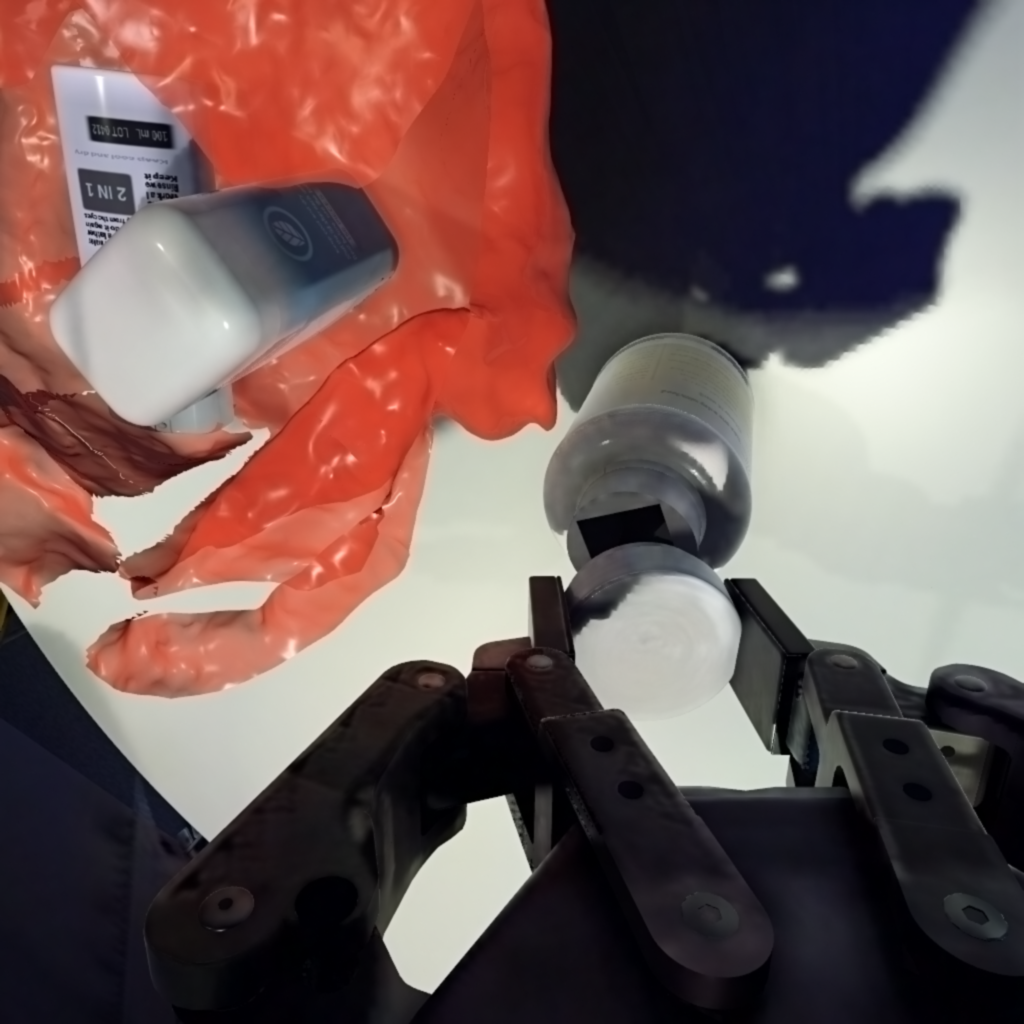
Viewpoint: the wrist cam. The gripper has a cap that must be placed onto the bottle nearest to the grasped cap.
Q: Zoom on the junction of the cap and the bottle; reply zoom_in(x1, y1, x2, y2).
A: zoom_in(520, 430, 800, 710)
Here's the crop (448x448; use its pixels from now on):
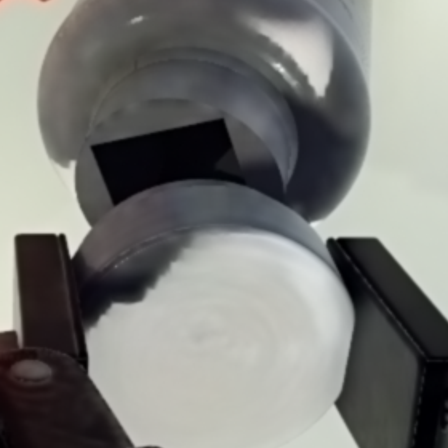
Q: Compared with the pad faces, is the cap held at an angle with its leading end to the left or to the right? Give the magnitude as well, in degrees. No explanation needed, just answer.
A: 1 deg right
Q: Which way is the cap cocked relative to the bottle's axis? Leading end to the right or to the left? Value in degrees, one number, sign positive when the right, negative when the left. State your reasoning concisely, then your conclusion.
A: Leading end at (191, 288)
10 mm back along its center line: (202, 329)
If it were straight, that would be at (181, 331)
The difference has a component of 19.9 px to the right
At about 7.39 px/mm, that's 19.9 / 7.39 = 2.7 mm
Its tail end leans asin(2.7 / 10) = 16° that way, so its leading end points to the left
Final answer: -16
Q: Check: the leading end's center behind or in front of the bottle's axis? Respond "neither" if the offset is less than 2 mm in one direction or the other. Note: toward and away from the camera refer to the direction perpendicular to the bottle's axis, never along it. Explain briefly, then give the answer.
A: Leading end at (191, 288), bottle at (176, 190)
Gap along the axis ≈ 12.4 mm
Pushed straight on, it lands at (203, 240)
Its miss has a component of 41.1 px away from the viewer
Scale that way ≈ 5.38 px/mm
Offset = 41.1 / 5.38 = 7.6 mm
Final answer: Behind
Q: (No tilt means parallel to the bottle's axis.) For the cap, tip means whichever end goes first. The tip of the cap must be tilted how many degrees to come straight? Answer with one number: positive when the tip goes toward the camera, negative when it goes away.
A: +7°
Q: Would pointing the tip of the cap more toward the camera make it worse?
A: No
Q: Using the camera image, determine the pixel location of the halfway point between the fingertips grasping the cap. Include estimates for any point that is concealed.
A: (188, 296)
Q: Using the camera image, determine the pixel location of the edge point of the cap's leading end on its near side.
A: (216, 180)
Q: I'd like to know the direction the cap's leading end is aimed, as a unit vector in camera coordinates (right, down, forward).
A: [0.01, -0.44, 0.90]
